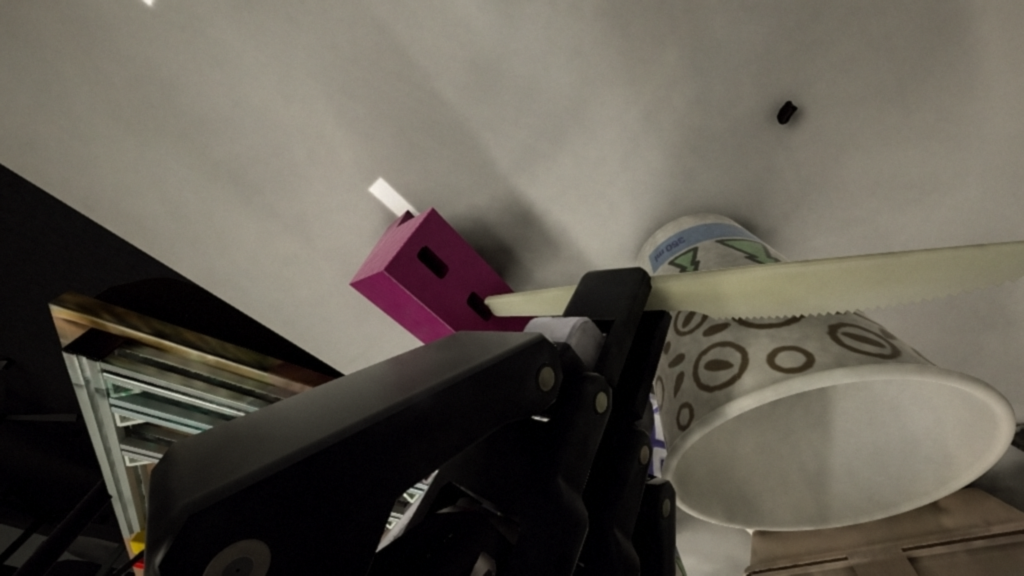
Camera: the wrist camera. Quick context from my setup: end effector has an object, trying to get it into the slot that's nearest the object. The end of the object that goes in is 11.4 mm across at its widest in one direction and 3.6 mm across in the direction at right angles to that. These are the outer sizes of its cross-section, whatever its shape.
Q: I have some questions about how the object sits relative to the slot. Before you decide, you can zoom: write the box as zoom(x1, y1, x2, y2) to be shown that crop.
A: zoom(450, 250, 560, 360)
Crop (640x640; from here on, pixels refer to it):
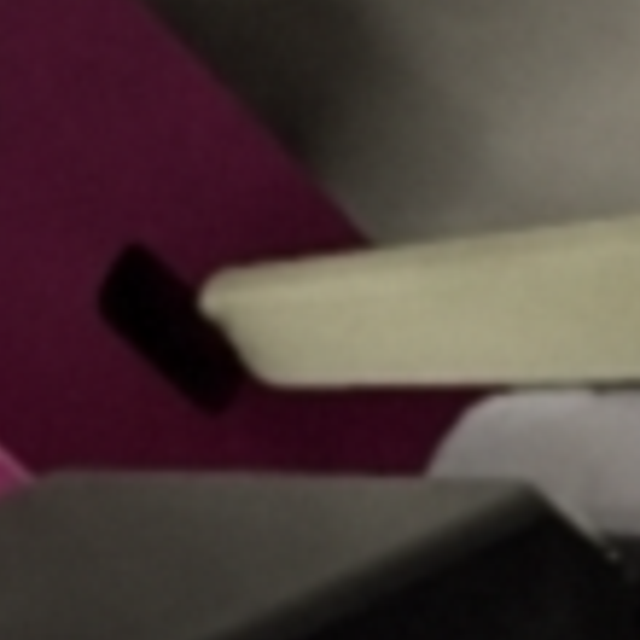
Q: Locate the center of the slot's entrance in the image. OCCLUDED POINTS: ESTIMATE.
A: (175, 330)
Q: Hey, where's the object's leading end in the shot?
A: (233, 328)
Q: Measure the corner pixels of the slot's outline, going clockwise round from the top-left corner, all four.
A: (131, 232), (258, 354), (219, 427), (87, 305)
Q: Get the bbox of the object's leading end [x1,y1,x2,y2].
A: [190, 274, 275, 382]
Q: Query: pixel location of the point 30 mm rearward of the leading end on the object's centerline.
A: (525, 309)
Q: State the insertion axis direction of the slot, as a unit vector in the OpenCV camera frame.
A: [-0.68, 0.14, 0.72]
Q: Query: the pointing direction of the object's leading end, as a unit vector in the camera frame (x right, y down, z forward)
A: [-0.69, 0.08, 0.72]
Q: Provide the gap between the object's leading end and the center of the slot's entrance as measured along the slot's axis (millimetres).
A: 0.3 mm
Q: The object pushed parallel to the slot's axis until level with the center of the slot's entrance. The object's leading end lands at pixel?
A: (231, 329)
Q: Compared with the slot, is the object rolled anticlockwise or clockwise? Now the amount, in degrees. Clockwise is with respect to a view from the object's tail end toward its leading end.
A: clockwise, 5.0°
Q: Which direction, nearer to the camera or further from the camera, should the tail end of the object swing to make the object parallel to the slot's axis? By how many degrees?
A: nearer, 0.1°
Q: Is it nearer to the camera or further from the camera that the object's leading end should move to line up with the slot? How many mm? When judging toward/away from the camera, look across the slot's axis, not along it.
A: nearer, 5.4 mm
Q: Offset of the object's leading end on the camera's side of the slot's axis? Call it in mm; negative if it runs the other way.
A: -5.4
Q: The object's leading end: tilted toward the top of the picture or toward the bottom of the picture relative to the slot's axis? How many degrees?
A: up, 3.6°
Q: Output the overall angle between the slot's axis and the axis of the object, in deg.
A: 3.6°
